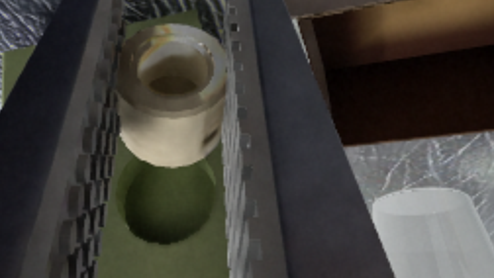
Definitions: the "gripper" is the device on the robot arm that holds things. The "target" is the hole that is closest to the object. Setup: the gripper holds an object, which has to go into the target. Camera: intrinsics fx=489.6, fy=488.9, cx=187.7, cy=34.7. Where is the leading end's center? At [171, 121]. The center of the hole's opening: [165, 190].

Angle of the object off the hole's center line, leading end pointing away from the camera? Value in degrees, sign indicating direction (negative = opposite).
-4
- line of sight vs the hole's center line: 20 deg
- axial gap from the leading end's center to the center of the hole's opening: 29.6 mm
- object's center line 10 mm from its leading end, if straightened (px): [164, 95]
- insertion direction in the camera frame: [0.10, 0.58, 0.81]
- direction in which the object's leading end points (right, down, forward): [-0.03, 0.68, 0.74]
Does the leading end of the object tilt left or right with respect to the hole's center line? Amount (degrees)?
9 deg left
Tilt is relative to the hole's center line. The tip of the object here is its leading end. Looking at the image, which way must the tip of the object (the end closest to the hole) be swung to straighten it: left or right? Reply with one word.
right
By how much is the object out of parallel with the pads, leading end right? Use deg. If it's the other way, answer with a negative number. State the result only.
-1
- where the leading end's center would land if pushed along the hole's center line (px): [187, 177]
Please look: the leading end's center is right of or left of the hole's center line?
right
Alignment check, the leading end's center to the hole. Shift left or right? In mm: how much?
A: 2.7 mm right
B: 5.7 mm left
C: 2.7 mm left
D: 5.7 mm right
B
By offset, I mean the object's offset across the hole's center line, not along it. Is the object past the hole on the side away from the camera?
Yes
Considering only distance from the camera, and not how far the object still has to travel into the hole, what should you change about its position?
Move it closer to the camera
